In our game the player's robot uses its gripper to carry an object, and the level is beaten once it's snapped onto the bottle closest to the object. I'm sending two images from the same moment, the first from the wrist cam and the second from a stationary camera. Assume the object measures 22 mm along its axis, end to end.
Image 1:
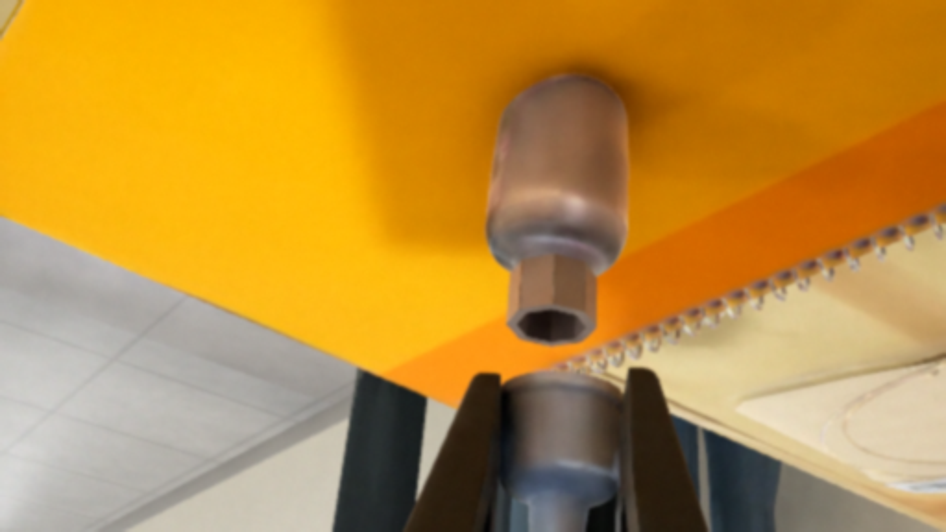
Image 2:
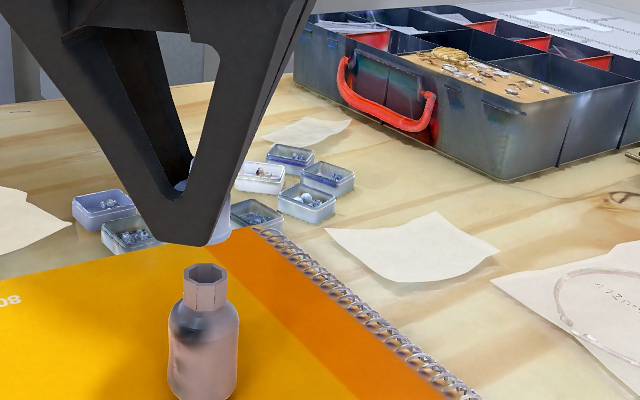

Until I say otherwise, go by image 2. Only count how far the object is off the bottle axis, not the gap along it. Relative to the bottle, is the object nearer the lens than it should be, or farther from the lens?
Farther
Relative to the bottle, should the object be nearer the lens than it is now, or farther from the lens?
Nearer
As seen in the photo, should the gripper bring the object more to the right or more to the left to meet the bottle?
It should bring it more to the right.
